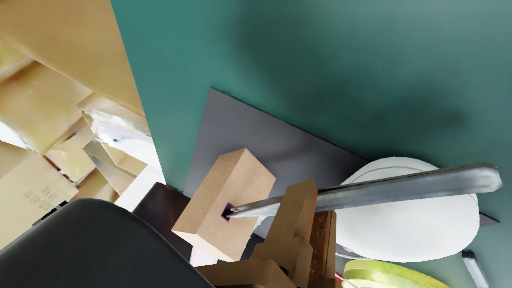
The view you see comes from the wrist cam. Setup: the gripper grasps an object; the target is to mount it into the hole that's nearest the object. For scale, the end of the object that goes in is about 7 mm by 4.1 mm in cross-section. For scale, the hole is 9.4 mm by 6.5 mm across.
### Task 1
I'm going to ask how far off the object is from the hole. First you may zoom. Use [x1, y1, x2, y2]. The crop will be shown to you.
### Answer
[170, 160, 270, 260]
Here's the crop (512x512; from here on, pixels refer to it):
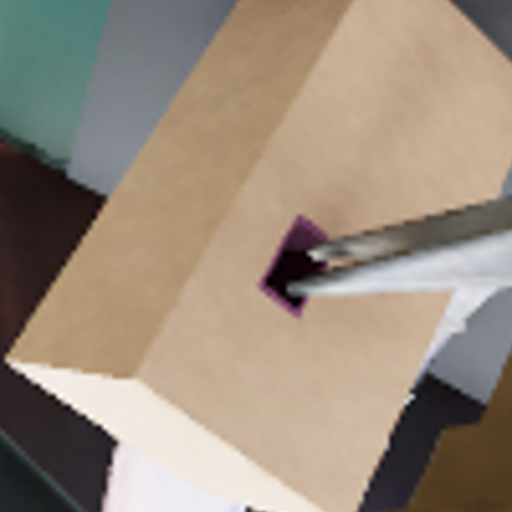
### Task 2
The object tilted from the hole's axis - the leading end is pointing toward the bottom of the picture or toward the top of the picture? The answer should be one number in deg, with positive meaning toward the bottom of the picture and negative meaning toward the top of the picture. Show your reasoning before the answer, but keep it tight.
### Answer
Leading end at [301, 269]
30 mm back along its center line: [467, 245]
If it were straight, that would be at [456, 272]
The difference has a component of 27.3 px toward the top of the picture
At about 9.19 px/mm, that's 27.3 / 9.19 = 3.0 mm
Its tail end leans asin(3.0 / 30) = 6° that way, so its leading end points toward the bottom of the picture
Answer: 6
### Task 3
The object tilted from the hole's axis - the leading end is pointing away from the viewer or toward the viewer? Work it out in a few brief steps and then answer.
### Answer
Leading end at [301, 269]
30 mm back along its center line: [467, 245]
If it were straight, that would be at [456, 272]
The difference has a component of 12.0 px away from the viewer
At about 6.58 px/mm, that's 12.0 / 6.58 = 1.8 mm
Its tail end leans asin(1.8 / 30) = 3° that way, so its leading end points toward the viewer
Answer: toward
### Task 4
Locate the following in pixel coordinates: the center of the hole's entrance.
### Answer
[298, 264]
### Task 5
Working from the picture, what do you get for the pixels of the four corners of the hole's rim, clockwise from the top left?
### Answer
[298, 219], [331, 247], [298, 310], [263, 283]
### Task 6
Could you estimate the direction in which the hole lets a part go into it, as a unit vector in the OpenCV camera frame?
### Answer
[-0.66, 0.19, 0.73]
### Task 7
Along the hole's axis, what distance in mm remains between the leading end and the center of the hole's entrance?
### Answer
0.5 mm
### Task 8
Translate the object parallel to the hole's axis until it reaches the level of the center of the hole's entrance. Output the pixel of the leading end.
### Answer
[299, 269]
